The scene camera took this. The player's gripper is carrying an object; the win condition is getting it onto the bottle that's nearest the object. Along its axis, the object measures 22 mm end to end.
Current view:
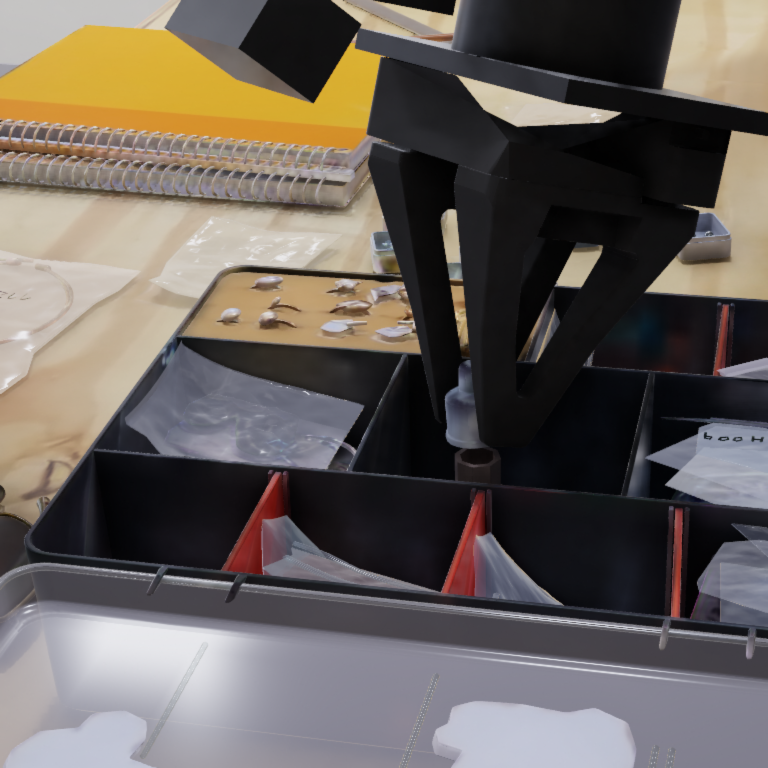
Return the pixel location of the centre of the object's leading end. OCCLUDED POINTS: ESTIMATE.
(476, 436)
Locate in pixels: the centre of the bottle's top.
(477, 456)
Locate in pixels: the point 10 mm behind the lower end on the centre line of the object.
(473, 402)
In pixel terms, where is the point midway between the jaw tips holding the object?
(481, 434)
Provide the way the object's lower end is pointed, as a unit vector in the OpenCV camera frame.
[0.09, 0.92, 0.39]
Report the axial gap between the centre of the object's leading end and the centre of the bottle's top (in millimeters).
4.2 mm
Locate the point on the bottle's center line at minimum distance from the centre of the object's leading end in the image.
(477, 442)
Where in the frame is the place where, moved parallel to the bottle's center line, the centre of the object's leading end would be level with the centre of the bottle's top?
(476, 449)
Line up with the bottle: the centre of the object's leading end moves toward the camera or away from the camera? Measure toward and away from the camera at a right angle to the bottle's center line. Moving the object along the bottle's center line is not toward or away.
Toward
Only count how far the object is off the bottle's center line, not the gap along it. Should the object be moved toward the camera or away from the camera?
toward the camera
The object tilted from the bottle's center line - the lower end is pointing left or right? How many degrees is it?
Right, 4°
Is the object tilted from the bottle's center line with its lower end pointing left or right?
Right
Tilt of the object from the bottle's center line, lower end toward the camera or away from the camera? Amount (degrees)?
Toward, 4°
